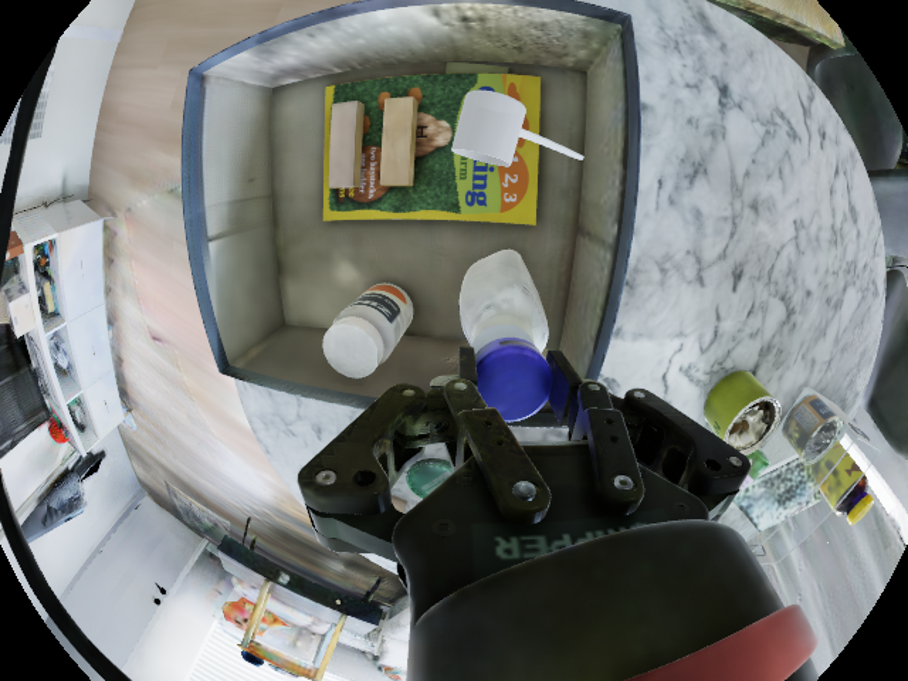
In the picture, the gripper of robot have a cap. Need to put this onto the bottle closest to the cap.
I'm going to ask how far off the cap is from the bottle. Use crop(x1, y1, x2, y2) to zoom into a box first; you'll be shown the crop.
crop(420, 310, 570, 460)
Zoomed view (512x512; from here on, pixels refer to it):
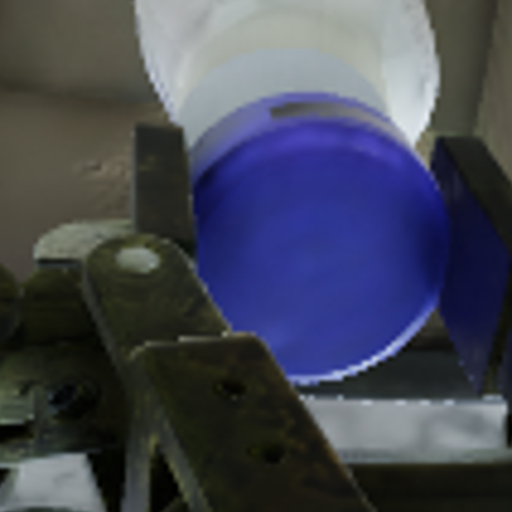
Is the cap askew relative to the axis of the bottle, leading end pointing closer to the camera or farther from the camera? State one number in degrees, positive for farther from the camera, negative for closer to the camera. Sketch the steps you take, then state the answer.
Leading end at (297, 214)
10 mm back along its center line: (307, 243)
If it were straight, that would be at (297, 251)
The difference has a component of 6.7 px closer to the camera
At about 6.01 px/mm, that's 6.7 / 6.01 = 1.1 mm
Its tail end leans asin(1.1 / 10) = 6° that way, so its leading end points farther from the camera
Answer: 6
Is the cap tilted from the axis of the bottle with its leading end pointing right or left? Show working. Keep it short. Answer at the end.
Leading end at (297, 214)
10 mm back along its center line: (307, 243)
If it were straight, that would be at (297, 251)
The difference has a component of 9.6 px right
At about 7.03 px/mm, that's 9.6 / 7.03 = 1.4 mm
Its tail end leans asin(1.4 / 10) = 8° that way, so its leading end points left
Answer: Left
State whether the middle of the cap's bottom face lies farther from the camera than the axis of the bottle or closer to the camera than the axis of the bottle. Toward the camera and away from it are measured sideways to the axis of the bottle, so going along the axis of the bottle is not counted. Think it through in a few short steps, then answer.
Leading end at (297, 214), bottle at (284, 150)
Gap along the axis ≈ 16.3 mm
Pushed straight on, it lands at (298, 162)
Its miss has a component of 11.8 px farther from the camera
Scale that way ≈ 5.53 px/mm
Offset = 11.8 / 5.53 = 2.1 mm
Answer: Farther
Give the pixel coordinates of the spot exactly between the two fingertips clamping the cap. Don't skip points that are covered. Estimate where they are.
(302, 187)
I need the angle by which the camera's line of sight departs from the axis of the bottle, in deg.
28°
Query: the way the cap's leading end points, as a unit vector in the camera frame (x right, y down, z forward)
[0.01, -0.32, 0.95]
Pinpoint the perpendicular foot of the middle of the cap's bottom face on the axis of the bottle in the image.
(283, 202)
